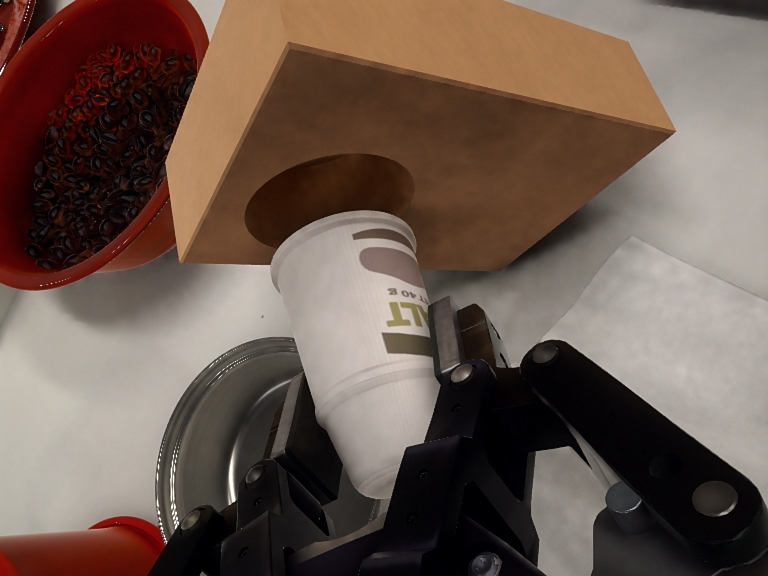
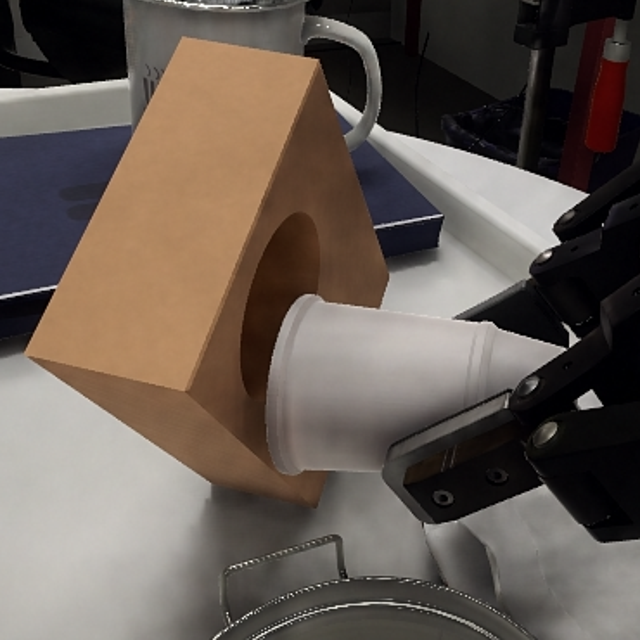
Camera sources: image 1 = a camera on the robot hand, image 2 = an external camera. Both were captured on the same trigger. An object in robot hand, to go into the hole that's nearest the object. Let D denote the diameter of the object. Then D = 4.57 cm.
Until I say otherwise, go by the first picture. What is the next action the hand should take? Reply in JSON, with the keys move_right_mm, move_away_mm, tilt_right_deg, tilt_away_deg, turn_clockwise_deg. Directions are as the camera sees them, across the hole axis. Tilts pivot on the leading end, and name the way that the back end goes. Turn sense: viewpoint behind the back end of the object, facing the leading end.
{"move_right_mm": 0.3, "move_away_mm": -18.9, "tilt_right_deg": -2, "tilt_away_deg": 7, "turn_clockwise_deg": 0}
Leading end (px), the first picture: x=343, y=258
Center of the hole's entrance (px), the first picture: x=331, y=207
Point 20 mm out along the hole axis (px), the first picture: x=347, y=268
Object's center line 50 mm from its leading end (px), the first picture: x=387, y=405
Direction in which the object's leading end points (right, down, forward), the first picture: [-0.27, -0.82, 0.50]
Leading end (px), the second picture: x=298, y=382
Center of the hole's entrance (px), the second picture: x=283, y=306
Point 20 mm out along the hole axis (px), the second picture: x=357, y=321
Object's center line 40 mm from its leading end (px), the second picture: x=450, y=396
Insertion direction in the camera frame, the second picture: [-0.97, -0.18, 0.14]
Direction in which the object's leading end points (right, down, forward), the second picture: [-0.99, -0.06, 0.12]
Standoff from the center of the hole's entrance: 0.0070 m
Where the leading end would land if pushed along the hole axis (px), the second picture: x=272, y=377
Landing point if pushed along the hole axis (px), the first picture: x=338, y=238
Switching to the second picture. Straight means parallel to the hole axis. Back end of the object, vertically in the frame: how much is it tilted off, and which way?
7°, up
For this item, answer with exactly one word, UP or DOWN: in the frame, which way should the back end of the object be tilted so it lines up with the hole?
DOWN
